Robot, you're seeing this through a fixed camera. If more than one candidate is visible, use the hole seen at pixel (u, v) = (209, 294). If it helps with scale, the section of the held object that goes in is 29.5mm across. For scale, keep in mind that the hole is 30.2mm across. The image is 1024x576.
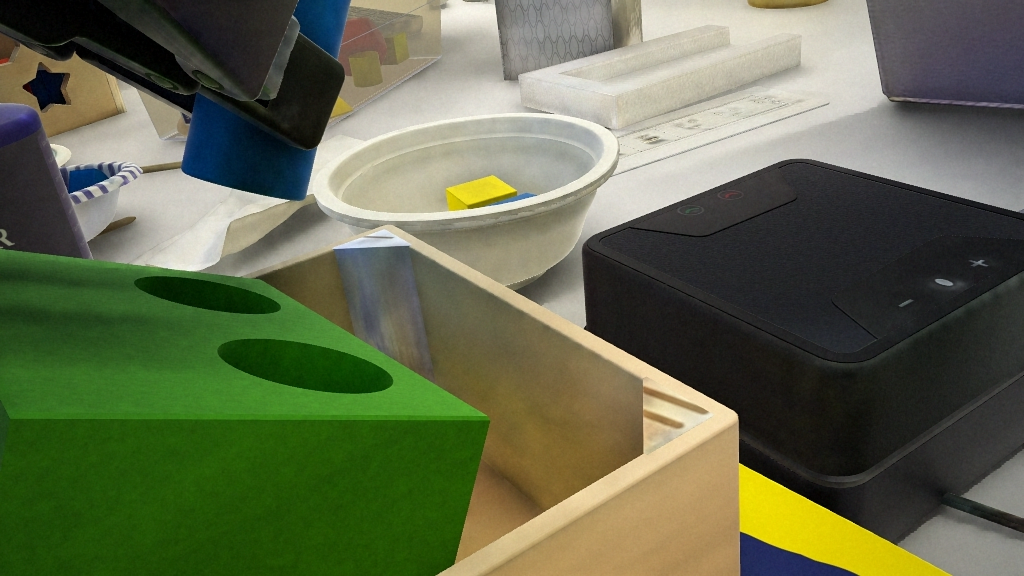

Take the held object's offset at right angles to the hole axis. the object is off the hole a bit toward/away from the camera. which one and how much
away, 27.0 mm

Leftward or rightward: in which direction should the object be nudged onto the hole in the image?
Leftward

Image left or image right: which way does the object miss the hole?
Image right

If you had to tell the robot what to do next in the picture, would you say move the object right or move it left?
I'd say move it left.
